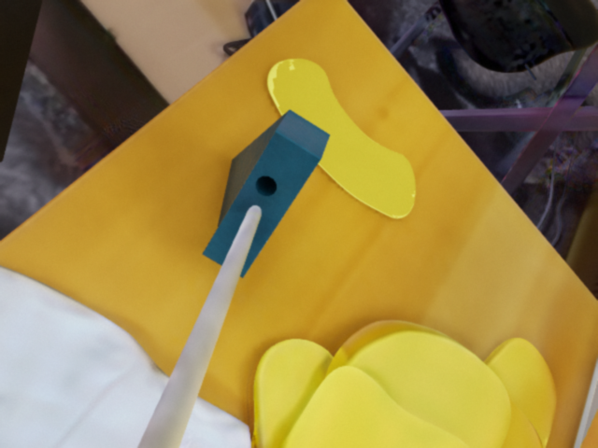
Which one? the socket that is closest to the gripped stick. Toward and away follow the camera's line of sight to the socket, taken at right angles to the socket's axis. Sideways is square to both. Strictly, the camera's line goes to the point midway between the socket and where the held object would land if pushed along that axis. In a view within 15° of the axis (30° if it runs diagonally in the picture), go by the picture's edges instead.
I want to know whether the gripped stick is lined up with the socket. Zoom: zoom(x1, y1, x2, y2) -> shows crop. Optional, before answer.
zoom(210, 150, 320, 260)
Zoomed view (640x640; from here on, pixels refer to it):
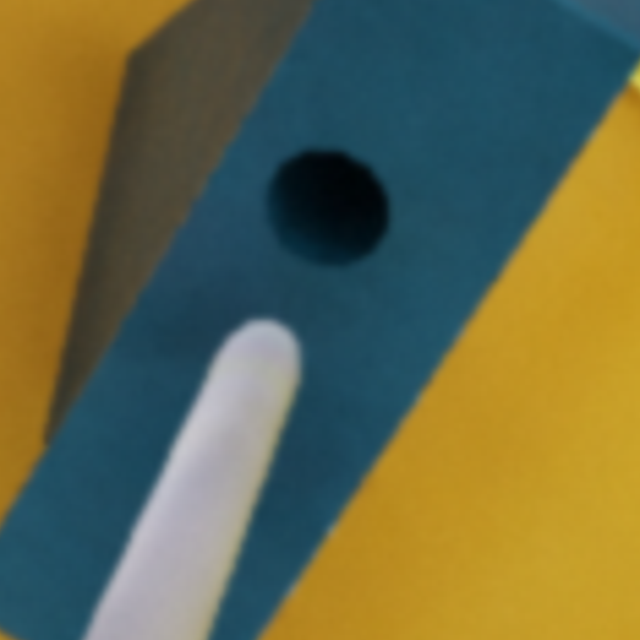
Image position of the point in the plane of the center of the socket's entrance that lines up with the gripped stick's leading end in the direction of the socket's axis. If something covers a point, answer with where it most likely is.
(275, 331)
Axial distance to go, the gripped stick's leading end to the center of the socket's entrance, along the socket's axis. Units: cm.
0.19 cm
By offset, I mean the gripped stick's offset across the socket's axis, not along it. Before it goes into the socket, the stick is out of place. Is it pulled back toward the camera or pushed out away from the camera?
Pushed out
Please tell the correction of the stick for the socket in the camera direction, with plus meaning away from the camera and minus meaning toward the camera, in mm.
-8.9 mm
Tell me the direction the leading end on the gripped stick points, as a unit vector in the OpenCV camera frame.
[0.10, -0.44, 0.89]
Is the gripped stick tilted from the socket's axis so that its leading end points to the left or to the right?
left
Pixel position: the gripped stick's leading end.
(268, 344)
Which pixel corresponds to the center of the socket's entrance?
(327, 208)
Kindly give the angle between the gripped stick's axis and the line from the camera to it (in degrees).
27°
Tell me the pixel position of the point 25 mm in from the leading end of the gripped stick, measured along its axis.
(187, 538)
